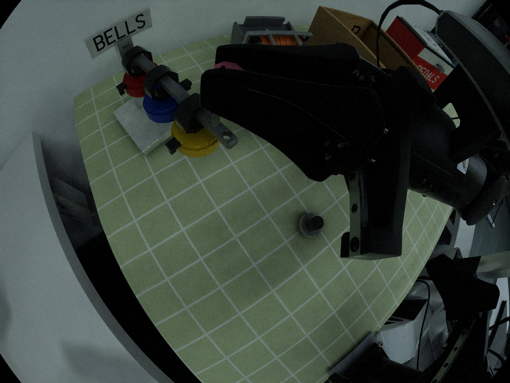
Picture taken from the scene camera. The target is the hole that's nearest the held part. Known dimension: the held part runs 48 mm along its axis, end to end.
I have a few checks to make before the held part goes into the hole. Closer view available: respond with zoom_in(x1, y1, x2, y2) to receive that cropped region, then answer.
zoom_in(170, 70, 270, 170)
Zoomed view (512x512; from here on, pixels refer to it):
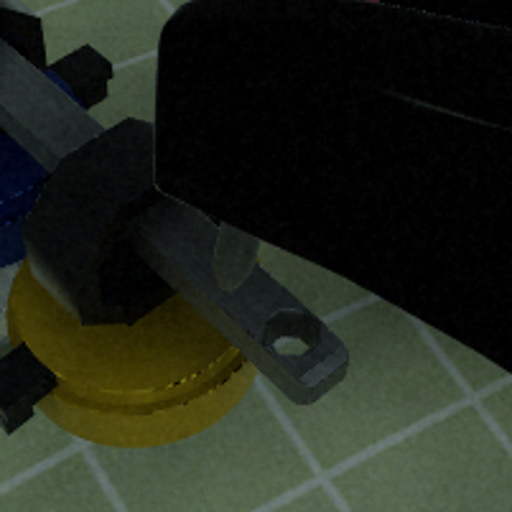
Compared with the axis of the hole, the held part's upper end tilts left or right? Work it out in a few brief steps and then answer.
Lower end at (227, 285)
10 mm back along its center line: (238, 240)
If it were straight, that would be at (228, 238)
The difference has a component of 10.4 px right
At about 8.3 px/mm, that's 10.4 / 8.3 = 1.3 mm
Its upper end leans asin(1.3 / 10) = 7° that way, so its lower end points left
Answer: Right
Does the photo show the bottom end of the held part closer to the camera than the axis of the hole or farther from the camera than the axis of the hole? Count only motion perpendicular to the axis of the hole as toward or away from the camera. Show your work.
Lower end at (227, 285), hole at (291, 332)
Gap along the axis ≈ 9.1 mm
Pushed straight in, it lands at (226, 323)
Its miss has a component of 5.5 px farther from the camera
Scale that way ≈ 6.14 px/mm
Offset = 5.5 / 6.14 = 0.9 mm
Answer: Farther
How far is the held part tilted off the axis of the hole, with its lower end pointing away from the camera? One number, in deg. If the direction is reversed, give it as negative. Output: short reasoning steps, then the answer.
Lower end at (227, 285)
10 mm back along its center line: (238, 240)
If it were straight, that would be at (228, 238)
The difference has a component of 1.0 px closer to the camera
At about 6.49 px/mm, that's 1.0 / 6.49 = 0.2 mm
Its upper end leans asin(0.2 / 10) = 1° that way, so its lower end points farther from the camera
Answer: 1
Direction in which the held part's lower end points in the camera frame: [-0.30, 0.28, 0.91]
